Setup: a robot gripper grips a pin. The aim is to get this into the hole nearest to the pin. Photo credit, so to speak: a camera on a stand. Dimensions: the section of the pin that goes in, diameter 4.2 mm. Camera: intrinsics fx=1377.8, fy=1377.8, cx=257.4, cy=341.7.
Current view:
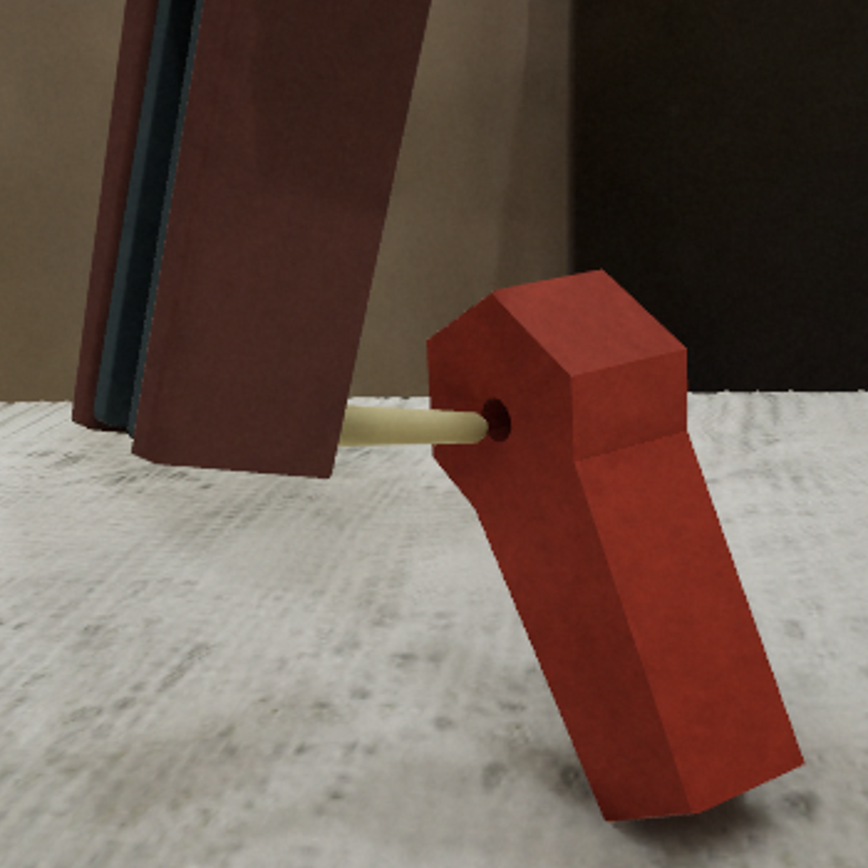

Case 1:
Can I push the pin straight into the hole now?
No. Tilt the pin's tail end 13° down in the image, pivoting on its leading end. Move the pin 1.9 mm toward the camera. Then guide it straight in.
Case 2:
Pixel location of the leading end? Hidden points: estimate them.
x=481, y=428
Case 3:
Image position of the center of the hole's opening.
x=496, y=420
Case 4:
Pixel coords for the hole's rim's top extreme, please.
x=490, y=397
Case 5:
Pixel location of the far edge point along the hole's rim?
x=483, y=423
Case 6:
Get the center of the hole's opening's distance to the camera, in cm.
15.9 cm
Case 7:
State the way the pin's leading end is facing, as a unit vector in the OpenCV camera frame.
[0.91, 0.04, 0.41]
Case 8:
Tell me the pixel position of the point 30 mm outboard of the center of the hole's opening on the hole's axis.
x=268, y=476
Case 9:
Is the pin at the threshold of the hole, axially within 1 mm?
Yes
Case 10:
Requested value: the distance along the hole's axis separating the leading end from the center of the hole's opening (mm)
0.8 mm
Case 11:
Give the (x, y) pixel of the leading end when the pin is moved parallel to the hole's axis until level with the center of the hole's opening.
x=487, y=426
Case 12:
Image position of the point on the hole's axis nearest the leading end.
x=490, y=421
